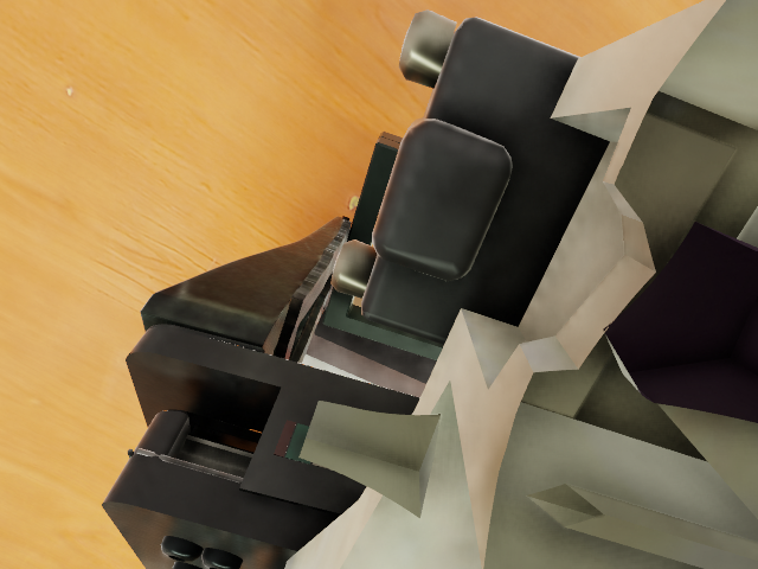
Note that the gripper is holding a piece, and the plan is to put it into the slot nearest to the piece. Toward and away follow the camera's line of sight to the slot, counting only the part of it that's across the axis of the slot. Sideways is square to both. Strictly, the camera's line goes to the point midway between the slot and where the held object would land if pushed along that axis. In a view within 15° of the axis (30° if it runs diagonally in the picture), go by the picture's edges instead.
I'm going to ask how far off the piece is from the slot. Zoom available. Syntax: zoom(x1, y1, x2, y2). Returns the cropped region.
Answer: zoom(310, 220, 600, 510)
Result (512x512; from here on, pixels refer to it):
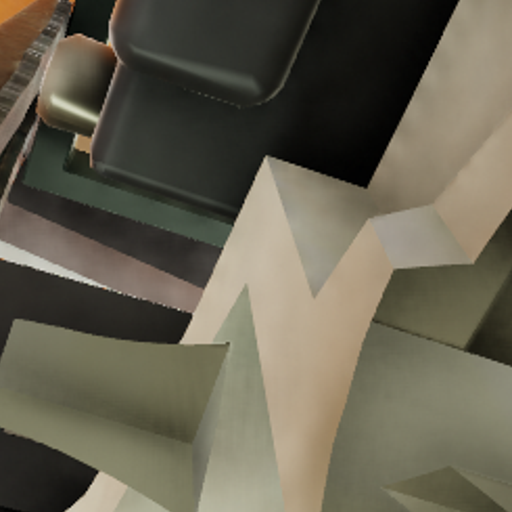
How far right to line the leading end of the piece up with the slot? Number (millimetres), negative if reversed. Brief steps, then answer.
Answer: Leading end at [179, 214], slot at [158, 240]
Gap along the axis ≈ 11.4 mm
Pushed straight in, it lands at [157, 241]
Its miss has a component of 0.4 px left
Scale that way ≈ 4.42 px/mm
Offset = 0.4 / 4.42 = 0.1 mm
Answer: +0.1
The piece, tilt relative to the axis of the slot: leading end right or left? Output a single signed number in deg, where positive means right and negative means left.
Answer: +12
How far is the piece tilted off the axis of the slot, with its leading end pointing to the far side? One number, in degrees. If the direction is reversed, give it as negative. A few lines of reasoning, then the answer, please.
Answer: Leading end at [179, 214]
10 mm back along its center line: [195, 181]
If it were straight, that would be at [201, 189]
The difference has a component of 2.9 px to the far side
At about 3.24 px/mm, that's 2.9 / 3.24 = 0.9 mm
Its tail end leans asin(0.9 / 10) = 5° that way, so its leading end points to the near side
Answer: -5
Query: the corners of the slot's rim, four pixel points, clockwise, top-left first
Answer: [26, 152], [293, 274], [291, 328], [6, 201]
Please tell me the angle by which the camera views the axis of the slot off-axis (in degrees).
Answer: 42
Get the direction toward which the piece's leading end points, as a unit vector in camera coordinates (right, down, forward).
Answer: [-0.29, 0.78, 0.56]
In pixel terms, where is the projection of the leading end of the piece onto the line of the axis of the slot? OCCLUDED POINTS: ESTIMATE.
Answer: [181, 213]
